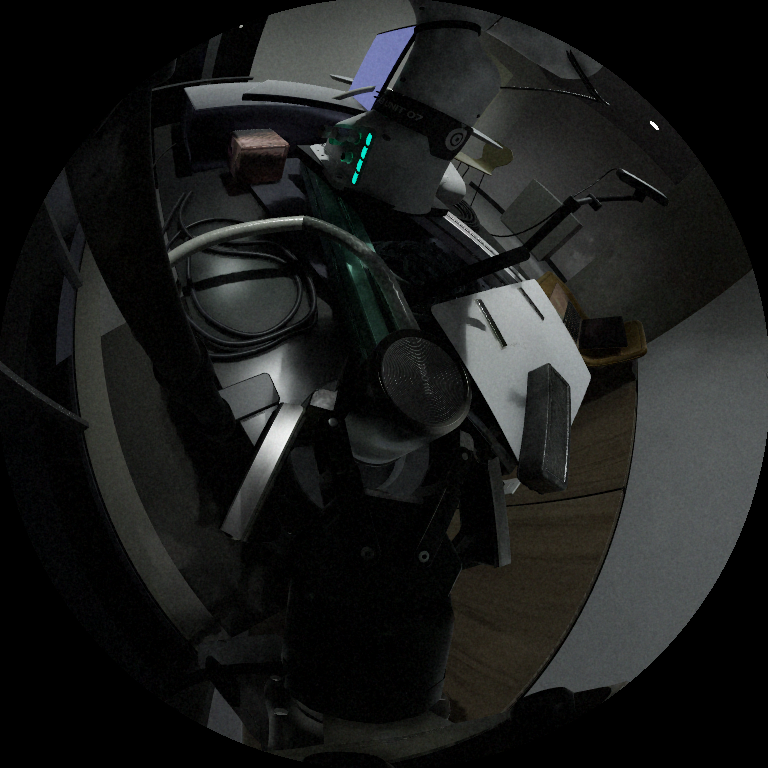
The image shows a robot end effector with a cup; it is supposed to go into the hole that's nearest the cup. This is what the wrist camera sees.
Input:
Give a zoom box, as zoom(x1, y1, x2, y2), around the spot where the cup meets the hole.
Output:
zoom(290, 330, 490, 530)
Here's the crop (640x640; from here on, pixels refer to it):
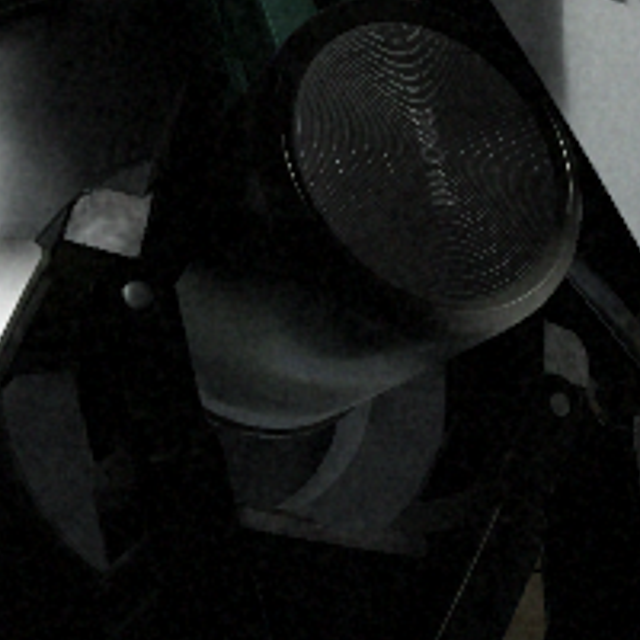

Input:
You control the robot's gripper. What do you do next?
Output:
Shift the cup 15 mm down in the image. Then slide it straight in.
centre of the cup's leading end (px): [266, 291]
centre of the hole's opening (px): [240, 372]
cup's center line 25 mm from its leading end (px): [314, 252]
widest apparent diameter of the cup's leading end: 292 px
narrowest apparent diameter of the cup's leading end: 260 px
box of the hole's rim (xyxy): [94, 233, 372, 520]
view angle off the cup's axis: 28°
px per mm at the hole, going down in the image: 4.4
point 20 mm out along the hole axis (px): [272, 355]
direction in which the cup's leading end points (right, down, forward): [-0.40, 0.41, 0.82]
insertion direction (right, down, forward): [-0.39, 0.38, 0.84]
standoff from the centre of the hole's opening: 14 mm
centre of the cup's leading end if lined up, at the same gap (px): [262, 361]
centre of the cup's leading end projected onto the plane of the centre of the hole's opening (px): [244, 307]
